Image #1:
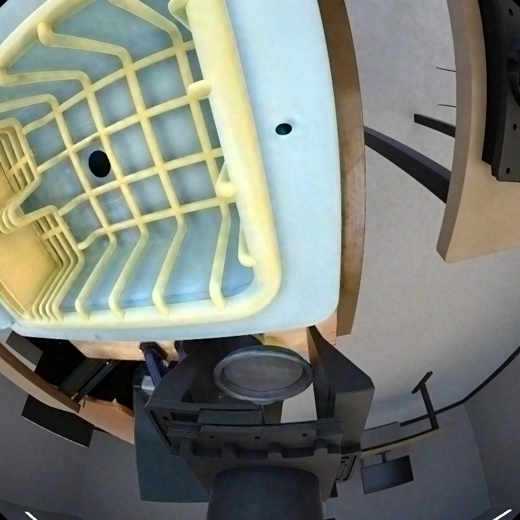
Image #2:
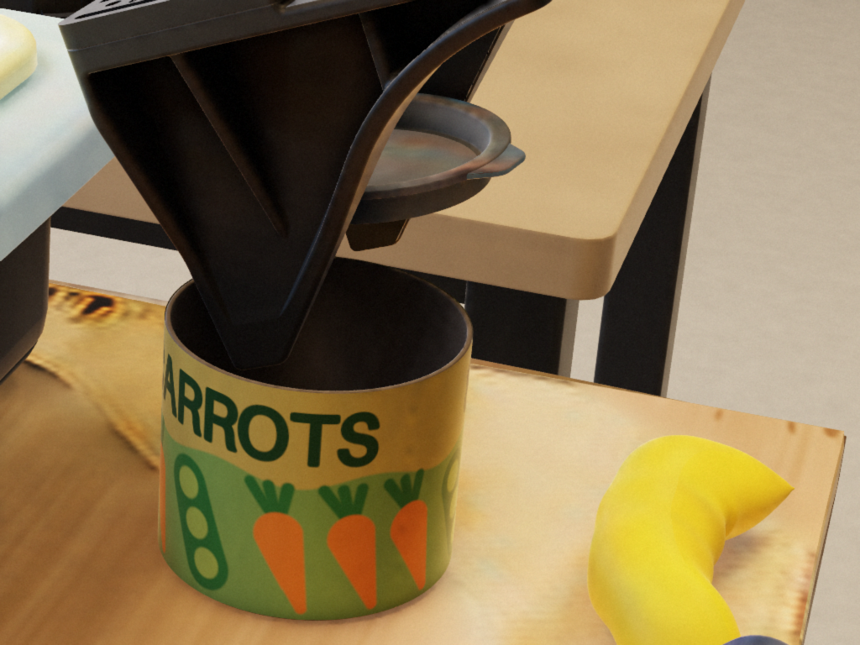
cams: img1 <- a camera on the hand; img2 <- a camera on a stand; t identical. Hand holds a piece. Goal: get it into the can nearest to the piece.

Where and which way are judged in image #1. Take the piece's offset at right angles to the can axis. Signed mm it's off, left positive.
-29.8 mm
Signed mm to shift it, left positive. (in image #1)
29.8 mm
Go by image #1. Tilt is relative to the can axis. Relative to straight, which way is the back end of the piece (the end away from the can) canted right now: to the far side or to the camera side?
Camera side
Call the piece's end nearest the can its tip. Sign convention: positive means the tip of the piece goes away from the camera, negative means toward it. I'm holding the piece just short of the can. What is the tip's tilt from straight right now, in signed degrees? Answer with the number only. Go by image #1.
7
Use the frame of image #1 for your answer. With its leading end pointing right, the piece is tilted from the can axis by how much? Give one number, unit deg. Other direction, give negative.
1
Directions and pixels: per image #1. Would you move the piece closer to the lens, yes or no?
No
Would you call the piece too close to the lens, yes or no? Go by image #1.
Yes
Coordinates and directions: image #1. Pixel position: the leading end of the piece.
[263, 370]
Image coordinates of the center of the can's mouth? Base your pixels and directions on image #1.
[222, 351]
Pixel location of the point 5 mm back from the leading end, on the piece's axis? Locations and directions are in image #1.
[263, 376]
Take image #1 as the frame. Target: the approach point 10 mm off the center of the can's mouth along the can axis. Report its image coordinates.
[221, 362]
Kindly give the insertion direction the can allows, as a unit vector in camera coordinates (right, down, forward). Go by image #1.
[-0.01, -0.63, 0.78]
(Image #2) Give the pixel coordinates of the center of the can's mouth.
[319, 320]
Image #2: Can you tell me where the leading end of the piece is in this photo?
[358, 176]
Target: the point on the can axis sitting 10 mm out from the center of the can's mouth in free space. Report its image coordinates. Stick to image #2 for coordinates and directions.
[322, 277]
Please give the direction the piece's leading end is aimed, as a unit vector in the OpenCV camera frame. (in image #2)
[0.04, 0.91, 0.40]
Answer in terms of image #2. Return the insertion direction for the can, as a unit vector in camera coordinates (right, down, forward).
[-0.08, 0.89, 0.44]
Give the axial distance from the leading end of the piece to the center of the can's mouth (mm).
20.2 mm
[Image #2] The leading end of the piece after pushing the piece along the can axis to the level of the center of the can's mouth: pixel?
[352, 260]
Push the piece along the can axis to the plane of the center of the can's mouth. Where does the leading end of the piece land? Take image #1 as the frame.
[262, 346]
